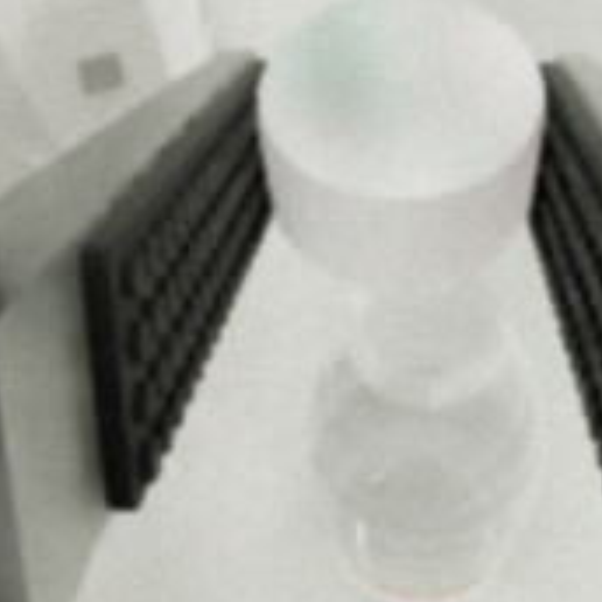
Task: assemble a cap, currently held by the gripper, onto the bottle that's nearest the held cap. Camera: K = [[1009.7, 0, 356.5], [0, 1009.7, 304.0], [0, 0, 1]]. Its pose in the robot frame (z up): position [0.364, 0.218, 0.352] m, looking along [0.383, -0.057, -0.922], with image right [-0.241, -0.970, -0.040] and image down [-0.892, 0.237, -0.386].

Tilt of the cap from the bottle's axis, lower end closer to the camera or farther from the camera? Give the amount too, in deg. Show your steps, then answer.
If it were straight, the cap would be seen about 29° from end-on
It's seen about 39° from end-on
Its top leans 39 - 29 = 10° farther from the camera, so its lower end points closer to the camera
Answer: Closer, 10°
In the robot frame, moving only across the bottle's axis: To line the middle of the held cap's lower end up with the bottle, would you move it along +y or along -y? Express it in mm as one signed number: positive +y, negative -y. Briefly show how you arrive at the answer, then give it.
Move right ≈ 4.6 mm, along [-0.29, -0.96, 0.00]
Move farther from the camera ≈ 0.0 mm, along [0.96, -0.29, 0.00]
y: 4.6 × -0.96 + 0.0 × -0.29 = -4.4 mm
Answer: -4.4
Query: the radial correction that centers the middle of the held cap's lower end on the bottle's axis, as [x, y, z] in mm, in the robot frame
[-1.3, -4.4, 0.0]
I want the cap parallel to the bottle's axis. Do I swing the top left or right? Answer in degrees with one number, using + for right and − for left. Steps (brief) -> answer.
Lower end at [400, 190]
10 mm back along its center line: [400, 138]
If it were straight, that would be at [400, 149]
The difference has a component of 0.3 px left
At about 8.34 px/mm, that's 0.3 / 8.34 = 0.0 mm
Its top leans asin(0.0 / 10) = 0° that way
Answer: 0
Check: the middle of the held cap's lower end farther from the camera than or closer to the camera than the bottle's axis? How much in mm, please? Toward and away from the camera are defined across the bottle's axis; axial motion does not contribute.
0.0 mm
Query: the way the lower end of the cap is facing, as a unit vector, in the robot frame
[-0.16, 0.05, -0.99]
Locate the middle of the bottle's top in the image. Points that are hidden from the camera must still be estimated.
[428, 302]
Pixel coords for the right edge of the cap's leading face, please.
[528, 193]
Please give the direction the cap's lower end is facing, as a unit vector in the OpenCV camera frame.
[0.03, 0.54, 0.84]
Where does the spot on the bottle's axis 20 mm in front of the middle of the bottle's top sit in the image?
[432, 248]
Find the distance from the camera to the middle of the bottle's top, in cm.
16.4 cm
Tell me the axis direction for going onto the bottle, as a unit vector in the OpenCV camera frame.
[0.04, 0.39, 0.92]
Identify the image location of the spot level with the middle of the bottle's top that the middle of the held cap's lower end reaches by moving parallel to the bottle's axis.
[400, 301]
